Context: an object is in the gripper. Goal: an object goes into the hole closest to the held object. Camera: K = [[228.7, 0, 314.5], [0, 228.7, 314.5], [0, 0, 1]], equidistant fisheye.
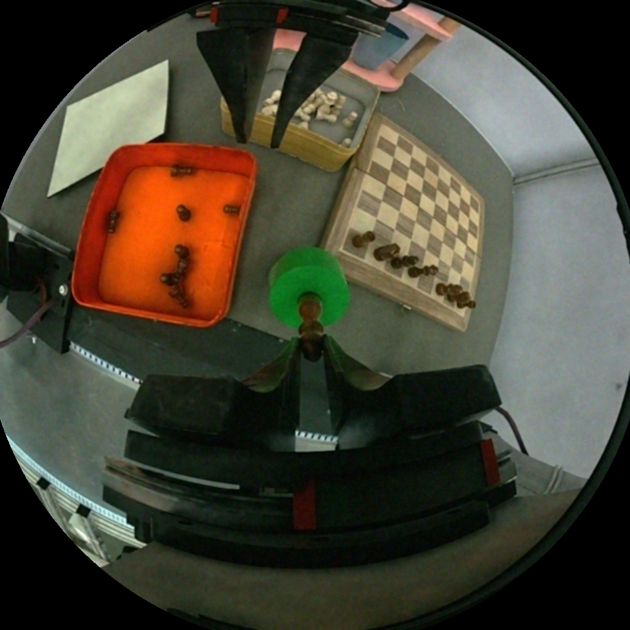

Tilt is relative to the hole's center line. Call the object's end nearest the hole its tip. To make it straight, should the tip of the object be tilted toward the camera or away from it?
The tip should be tilted 4° toward the camera.
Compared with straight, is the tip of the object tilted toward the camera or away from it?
The tip is tilted 4° away from the camera.
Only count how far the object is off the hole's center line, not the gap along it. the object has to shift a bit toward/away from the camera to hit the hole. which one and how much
away, 8.7 mm
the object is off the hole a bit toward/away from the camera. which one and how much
toward, 8.7 mm
